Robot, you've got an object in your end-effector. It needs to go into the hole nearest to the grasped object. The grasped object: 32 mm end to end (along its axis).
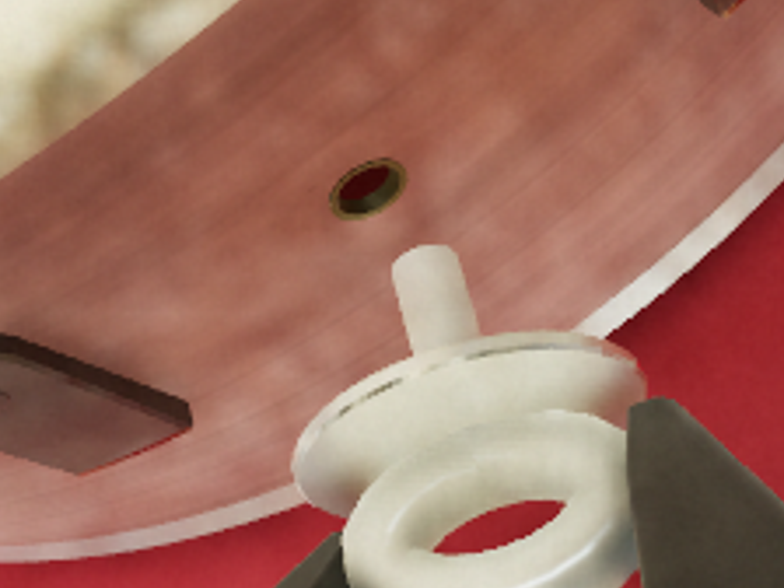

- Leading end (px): x=424, y=265
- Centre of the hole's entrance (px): x=369, y=192
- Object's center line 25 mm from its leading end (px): x=505, y=547
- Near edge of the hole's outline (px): x=359, y=174
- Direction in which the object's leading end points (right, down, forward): [-0.26, -0.84, 0.48]
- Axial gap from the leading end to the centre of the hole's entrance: 14.5 mm
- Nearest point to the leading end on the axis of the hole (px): x=437, y=310
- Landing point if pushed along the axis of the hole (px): x=352, y=140
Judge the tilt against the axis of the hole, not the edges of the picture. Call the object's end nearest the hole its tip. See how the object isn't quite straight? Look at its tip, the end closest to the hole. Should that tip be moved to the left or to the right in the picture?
Left
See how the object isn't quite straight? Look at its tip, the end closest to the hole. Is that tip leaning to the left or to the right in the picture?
Right
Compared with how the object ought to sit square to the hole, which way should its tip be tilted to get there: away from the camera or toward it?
Toward it
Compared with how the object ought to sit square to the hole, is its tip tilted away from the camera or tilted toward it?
Away from the camera
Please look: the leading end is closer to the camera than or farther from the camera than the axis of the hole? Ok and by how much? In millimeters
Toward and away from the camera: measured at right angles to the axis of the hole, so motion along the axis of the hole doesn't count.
Closer, 8.0 mm
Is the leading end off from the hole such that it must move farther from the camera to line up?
Yes
